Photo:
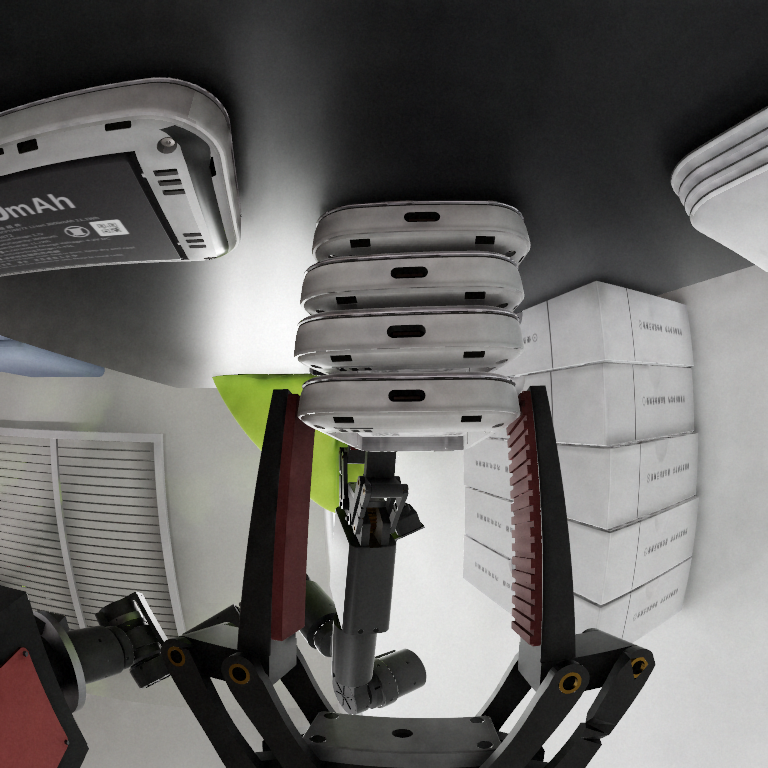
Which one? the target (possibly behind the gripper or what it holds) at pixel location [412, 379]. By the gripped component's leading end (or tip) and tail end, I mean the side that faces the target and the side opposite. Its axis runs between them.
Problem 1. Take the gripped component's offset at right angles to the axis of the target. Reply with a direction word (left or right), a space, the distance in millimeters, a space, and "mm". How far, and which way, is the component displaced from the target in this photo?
left 0.8 mm

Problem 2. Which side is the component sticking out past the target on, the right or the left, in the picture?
left

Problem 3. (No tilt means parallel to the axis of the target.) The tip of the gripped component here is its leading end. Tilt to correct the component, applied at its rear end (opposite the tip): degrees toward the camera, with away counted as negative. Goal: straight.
-10°

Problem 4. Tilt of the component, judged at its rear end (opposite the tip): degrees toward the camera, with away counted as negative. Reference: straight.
10°
